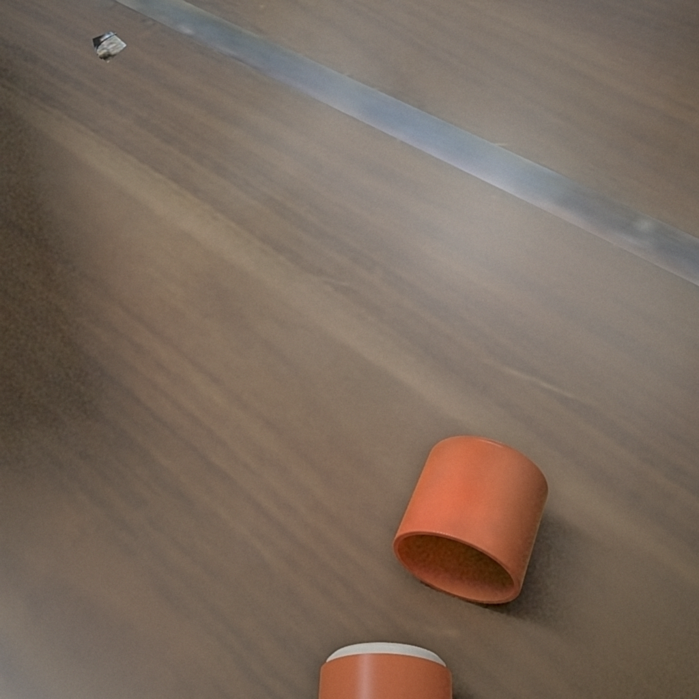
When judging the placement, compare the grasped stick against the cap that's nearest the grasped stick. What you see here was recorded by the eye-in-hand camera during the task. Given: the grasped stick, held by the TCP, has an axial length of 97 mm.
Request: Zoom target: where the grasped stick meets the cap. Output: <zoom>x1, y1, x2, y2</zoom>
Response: <zoom>240, 419, 520, 699</zoom>
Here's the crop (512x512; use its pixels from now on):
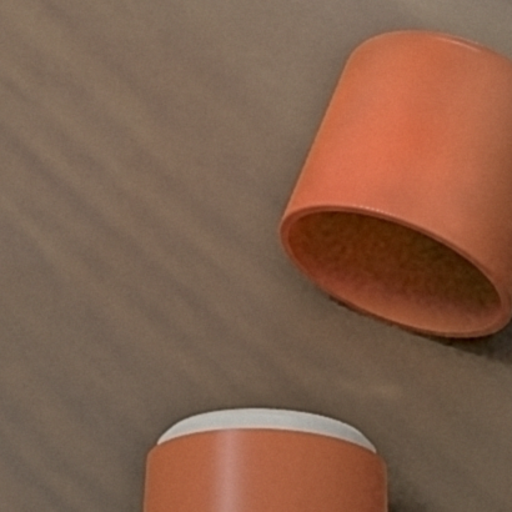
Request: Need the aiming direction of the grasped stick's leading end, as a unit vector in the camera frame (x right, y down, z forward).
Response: [0.05, -0.79, 0.61]
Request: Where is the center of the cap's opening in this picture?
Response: (392, 274)
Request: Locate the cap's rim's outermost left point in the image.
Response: (287, 231)
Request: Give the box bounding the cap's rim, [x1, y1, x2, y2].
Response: [287, 211, 502, 332]
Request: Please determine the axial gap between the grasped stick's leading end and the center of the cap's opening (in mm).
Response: 22.6 mm
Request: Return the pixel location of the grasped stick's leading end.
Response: (266, 441)
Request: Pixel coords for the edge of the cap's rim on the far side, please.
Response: (375, 314)
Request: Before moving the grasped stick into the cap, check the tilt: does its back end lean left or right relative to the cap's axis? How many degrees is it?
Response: right, 20°
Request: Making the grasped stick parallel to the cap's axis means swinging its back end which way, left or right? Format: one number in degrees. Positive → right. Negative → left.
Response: -20
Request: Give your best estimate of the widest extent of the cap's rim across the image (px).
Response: 227 px
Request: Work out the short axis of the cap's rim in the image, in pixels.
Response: 93 px
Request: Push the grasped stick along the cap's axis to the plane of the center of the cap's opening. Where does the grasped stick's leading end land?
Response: (337, 253)
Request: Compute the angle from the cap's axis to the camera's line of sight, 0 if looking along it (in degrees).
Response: 66°
